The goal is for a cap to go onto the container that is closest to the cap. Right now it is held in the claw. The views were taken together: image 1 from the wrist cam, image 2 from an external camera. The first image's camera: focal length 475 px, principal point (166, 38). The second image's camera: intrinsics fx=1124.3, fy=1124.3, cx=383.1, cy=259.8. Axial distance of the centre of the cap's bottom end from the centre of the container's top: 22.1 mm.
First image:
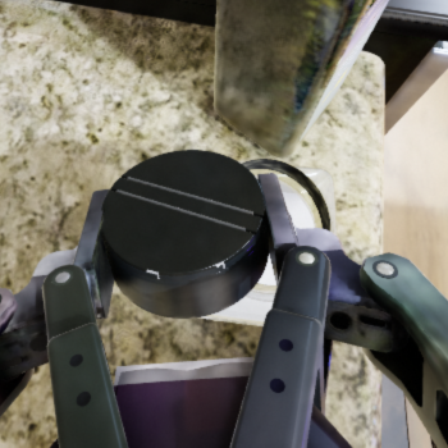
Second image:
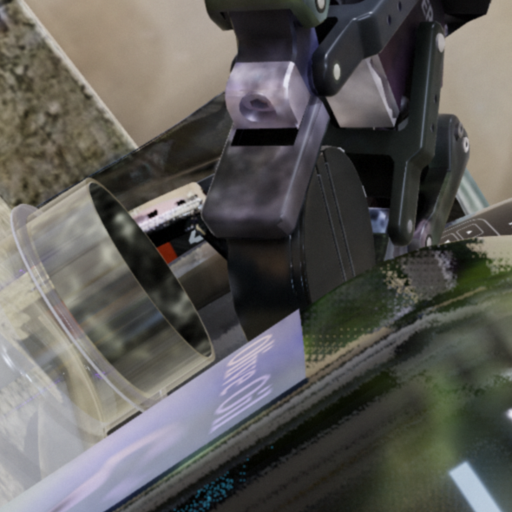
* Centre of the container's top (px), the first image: (268, 217)
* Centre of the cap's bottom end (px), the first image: (188, 244)
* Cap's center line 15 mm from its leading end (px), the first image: (183, 212)
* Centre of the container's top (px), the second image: (152, 269)
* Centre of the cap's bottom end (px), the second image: (271, 259)
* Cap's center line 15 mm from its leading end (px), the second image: (325, 255)
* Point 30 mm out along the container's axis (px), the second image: (260, 197)
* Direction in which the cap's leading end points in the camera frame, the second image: [-0.95, 0.07, 0.29]
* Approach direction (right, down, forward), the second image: [-0.83, 0.55, -0.02]
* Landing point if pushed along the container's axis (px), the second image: (200, 306)
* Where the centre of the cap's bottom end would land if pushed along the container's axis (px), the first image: (190, 252)
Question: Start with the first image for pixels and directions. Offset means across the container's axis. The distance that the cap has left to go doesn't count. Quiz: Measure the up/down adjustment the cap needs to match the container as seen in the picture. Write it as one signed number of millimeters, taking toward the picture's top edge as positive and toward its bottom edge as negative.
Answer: +12.4 mm
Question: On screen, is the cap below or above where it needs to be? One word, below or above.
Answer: below
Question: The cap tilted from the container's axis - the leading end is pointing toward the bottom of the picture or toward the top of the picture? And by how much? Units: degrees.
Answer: 34° down
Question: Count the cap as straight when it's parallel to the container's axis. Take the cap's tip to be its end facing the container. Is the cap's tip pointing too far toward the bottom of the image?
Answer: Yes
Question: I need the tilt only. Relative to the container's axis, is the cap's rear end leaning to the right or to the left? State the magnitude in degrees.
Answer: 5° left
